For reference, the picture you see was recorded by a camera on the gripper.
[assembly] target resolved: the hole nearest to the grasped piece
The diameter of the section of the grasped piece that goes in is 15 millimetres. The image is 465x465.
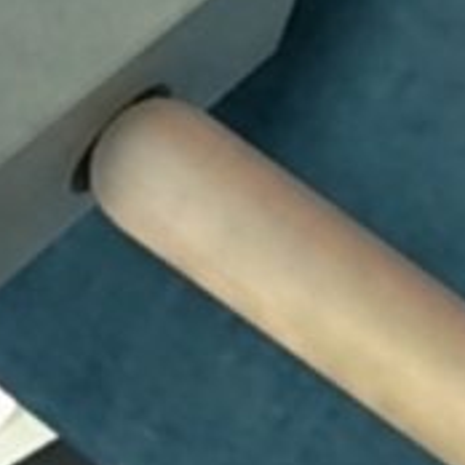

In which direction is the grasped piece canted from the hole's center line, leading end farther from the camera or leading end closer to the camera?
Farther
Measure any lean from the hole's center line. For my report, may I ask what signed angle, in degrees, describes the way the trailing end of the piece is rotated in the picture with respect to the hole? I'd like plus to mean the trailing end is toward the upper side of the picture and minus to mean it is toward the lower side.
+5°
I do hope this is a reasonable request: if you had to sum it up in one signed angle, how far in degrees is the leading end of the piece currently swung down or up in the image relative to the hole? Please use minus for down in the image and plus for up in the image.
-5°
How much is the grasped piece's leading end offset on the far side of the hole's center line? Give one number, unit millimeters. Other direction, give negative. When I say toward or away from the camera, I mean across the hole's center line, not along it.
-4.5
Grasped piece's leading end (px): [123, 141]
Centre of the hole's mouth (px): [121, 139]
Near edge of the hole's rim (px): [105, 125]
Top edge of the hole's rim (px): [171, 84]
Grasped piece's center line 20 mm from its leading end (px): [279, 257]
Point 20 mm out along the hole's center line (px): [274, 272]
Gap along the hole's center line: 1.4 mm
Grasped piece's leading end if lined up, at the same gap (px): [132, 148]
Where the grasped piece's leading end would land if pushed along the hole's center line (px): [112, 131]
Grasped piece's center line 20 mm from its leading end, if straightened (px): [279, 278]
